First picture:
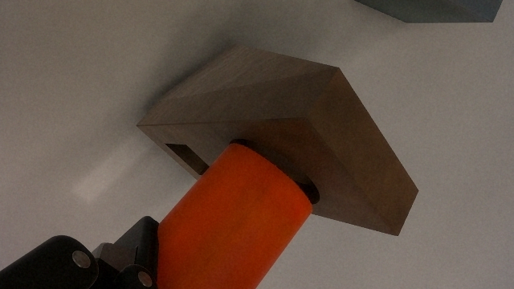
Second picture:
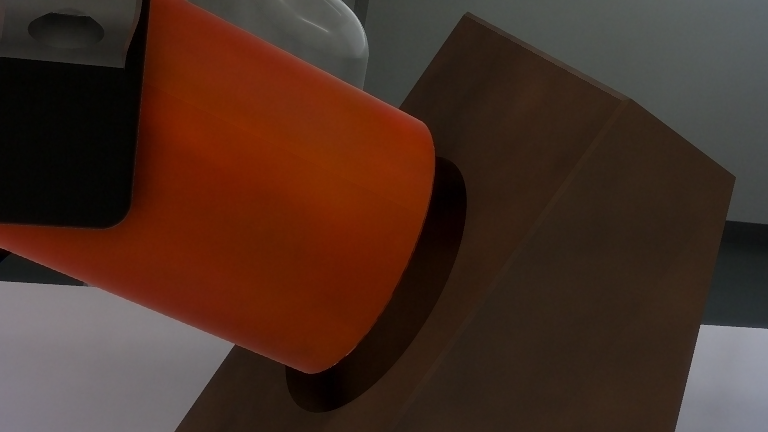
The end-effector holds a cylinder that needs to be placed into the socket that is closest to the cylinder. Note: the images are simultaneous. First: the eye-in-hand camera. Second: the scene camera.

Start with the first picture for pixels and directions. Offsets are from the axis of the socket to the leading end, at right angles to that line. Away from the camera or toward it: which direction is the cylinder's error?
Toward the camera.

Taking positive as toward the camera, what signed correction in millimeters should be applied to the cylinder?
-4.4 mm

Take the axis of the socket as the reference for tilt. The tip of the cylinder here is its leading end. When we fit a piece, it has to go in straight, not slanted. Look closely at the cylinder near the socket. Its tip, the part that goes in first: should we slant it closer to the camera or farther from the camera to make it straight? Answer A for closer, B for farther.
B

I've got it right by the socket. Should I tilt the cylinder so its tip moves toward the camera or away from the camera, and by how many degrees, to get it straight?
Tip away from the camera, 4°

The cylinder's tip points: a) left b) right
b

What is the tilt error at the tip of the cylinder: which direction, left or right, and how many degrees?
Right, 5°

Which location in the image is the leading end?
[269, 178]

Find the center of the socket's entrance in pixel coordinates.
[272, 173]

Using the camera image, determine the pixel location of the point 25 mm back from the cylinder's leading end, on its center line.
[232, 224]

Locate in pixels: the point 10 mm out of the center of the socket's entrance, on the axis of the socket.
[260, 191]

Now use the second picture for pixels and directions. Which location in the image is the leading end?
[359, 244]

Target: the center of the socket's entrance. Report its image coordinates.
[371, 280]

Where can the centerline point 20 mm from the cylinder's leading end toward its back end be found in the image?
[252, 195]

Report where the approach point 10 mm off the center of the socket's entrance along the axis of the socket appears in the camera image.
[322, 251]

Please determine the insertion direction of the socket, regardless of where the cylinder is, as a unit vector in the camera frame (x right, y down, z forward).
[0.77, 0.48, 0.41]

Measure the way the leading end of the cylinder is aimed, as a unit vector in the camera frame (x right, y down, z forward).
[0.84, 0.40, 0.36]

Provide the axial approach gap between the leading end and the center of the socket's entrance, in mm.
4.3

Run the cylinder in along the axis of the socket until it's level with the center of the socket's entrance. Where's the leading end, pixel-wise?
[379, 257]

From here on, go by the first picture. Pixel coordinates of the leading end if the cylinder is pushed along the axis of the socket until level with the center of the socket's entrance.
[274, 170]

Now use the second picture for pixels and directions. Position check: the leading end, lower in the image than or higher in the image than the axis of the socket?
Higher

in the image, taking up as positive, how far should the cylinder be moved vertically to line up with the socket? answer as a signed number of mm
-4.1 mm
